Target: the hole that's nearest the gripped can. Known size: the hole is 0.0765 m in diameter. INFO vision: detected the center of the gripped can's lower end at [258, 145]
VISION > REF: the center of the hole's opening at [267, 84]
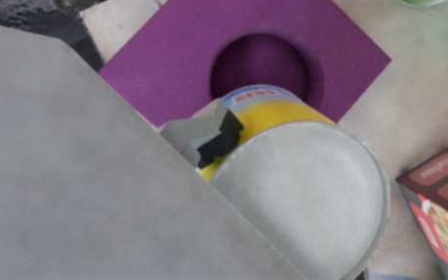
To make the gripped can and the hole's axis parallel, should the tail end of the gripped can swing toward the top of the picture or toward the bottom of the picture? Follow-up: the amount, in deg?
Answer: Up, 9 deg
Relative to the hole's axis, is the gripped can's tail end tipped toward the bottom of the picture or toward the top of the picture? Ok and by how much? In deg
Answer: Down, 9 deg
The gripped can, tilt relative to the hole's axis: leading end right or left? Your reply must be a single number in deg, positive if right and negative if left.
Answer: -6
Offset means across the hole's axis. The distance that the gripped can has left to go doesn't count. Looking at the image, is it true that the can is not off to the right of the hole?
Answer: Yes
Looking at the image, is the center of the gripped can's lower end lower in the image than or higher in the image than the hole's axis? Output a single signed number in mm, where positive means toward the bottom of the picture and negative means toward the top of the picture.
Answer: 36.9
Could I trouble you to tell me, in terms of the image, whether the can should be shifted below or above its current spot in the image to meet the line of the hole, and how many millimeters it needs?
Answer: Above, 36.9 mm
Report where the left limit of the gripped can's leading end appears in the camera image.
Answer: [194, 150]
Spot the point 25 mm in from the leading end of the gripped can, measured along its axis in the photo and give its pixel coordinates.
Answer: [268, 162]
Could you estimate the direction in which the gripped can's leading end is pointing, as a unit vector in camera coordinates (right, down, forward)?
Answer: [-0.24, -0.16, 0.96]
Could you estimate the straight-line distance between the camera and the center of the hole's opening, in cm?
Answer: 20.7 cm
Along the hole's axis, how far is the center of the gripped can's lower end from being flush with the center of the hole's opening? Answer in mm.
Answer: Hard to tell when looking along the axis: about 5 to 27 mm. A look from the side would settle it.
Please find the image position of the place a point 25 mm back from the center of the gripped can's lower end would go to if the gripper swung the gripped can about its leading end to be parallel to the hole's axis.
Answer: [263, 155]
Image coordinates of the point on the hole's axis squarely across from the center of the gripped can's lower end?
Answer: [269, 84]
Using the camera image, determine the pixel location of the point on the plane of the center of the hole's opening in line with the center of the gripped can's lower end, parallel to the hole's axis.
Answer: [256, 141]
